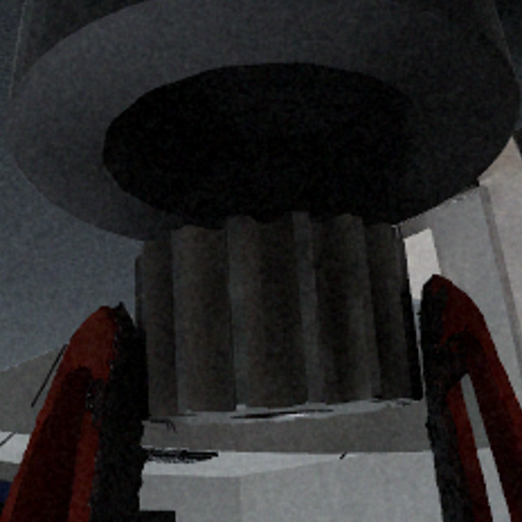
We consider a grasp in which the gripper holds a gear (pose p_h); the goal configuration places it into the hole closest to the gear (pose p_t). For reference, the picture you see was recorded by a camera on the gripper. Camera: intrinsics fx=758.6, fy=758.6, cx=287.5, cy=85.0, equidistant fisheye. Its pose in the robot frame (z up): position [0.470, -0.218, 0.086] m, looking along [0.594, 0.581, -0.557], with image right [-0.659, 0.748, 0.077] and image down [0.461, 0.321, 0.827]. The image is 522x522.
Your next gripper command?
Swing the gear's rear end 6 degrees nearer to the camera, pivoting on its leading end. Shift the gear 23.4 mm nearer to the camera. Then guide it straight in.
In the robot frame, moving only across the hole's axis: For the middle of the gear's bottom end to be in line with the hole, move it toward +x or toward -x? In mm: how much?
-x, 17.7 mm
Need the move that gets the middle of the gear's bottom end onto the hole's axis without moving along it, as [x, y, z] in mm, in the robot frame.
[-17.7, -15.3, 0.0]
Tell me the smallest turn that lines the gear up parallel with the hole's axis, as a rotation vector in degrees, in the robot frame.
[4, -4, 0]
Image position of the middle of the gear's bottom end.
x=269, y=253
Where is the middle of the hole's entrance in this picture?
x=265, y=157
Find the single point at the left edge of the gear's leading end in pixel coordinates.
x=136, y=261
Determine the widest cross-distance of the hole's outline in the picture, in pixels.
327 px
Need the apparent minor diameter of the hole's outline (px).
159 px
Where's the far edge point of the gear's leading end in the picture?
x=272, y=283
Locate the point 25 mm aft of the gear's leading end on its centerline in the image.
x=281, y=410
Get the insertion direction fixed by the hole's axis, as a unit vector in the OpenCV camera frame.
[-0.08, -0.83, 0.56]
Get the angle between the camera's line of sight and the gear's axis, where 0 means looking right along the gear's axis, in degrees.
75 degrees
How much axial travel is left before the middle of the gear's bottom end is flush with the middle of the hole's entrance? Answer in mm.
4.6 mm
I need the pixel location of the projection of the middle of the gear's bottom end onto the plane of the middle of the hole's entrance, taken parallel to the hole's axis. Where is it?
x=267, y=227
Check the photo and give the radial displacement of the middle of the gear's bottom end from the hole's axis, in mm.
23.4 mm
